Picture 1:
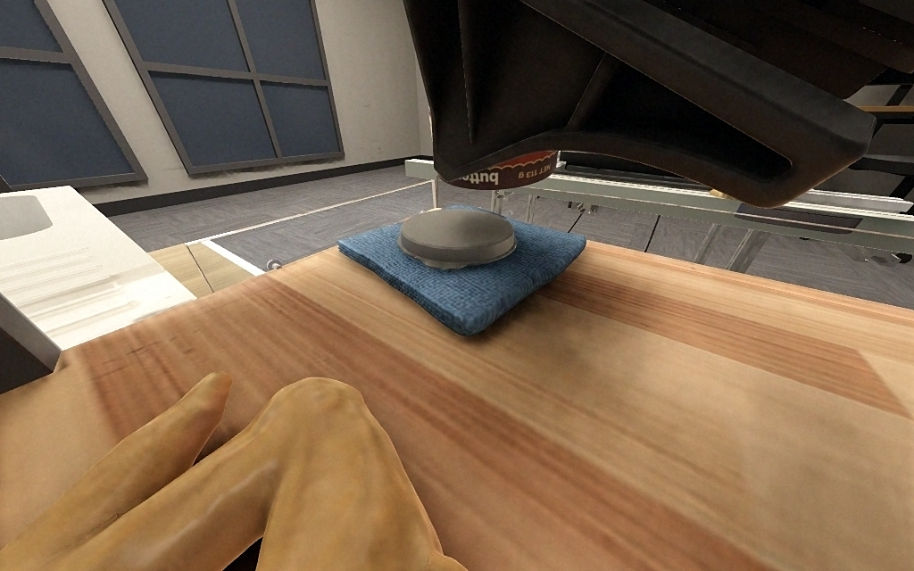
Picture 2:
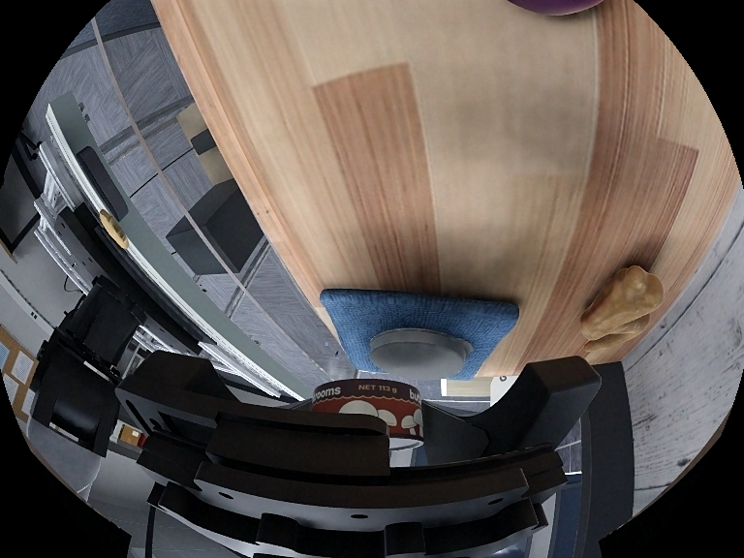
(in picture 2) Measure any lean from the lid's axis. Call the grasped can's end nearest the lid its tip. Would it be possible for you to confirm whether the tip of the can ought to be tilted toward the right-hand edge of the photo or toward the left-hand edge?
It ought to be tilted toward the right-hand edge.
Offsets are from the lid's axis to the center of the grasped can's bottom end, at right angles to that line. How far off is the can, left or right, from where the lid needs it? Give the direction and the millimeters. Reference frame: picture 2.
27.4 mm left
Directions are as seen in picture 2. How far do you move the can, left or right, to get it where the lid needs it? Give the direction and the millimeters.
27.4 mm right
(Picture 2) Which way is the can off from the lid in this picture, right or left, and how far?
Left, 27.4 mm
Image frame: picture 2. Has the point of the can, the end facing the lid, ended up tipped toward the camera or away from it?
Away from it
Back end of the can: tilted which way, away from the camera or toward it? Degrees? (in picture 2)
Toward the camera, 4°
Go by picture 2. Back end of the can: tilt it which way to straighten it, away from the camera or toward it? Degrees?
Away from the camera, 4°
